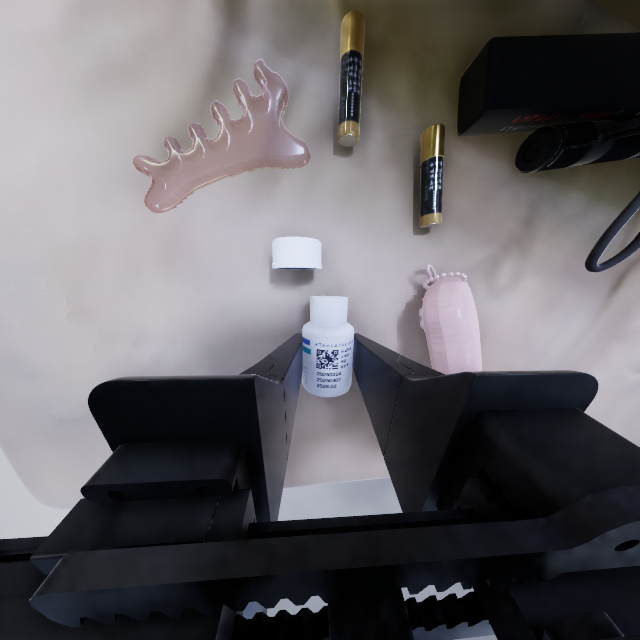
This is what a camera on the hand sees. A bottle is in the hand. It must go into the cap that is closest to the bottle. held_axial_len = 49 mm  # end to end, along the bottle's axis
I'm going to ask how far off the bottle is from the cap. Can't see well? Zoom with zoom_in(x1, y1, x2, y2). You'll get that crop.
zoom_in(250, 220, 430, 400)
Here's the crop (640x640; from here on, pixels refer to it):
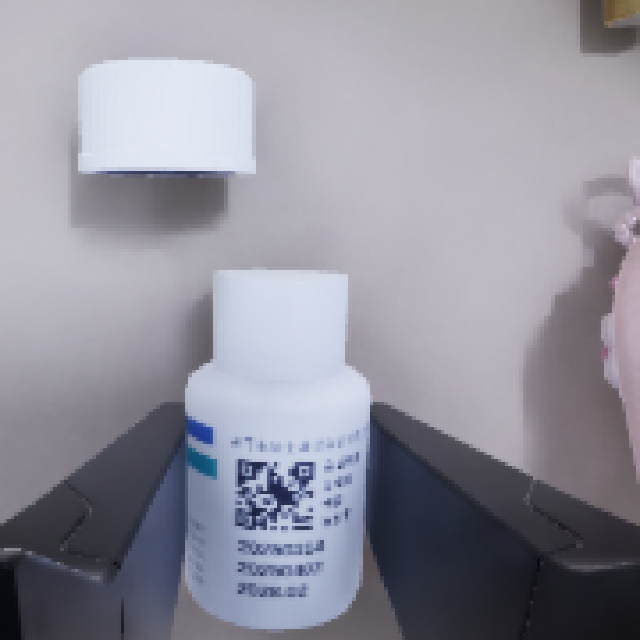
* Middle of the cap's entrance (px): x=168, y=172
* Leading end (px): x=281, y=274
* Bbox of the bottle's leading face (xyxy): [214, 269, 348, 279]
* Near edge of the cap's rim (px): x=162, y=169
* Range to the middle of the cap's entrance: 10.3 cm
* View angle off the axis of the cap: 88°
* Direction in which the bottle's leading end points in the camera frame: [0.02, -0.98, -0.18]
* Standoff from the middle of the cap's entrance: 14 mm
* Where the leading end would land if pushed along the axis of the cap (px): x=283, y=173
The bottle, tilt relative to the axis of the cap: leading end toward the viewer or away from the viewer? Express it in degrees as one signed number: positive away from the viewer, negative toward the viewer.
2
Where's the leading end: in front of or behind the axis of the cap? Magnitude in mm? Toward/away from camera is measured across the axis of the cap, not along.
Unclear from this view: somewhere between 6 mm in front and 18 mm behind. I'd look again from closer, or from another side.
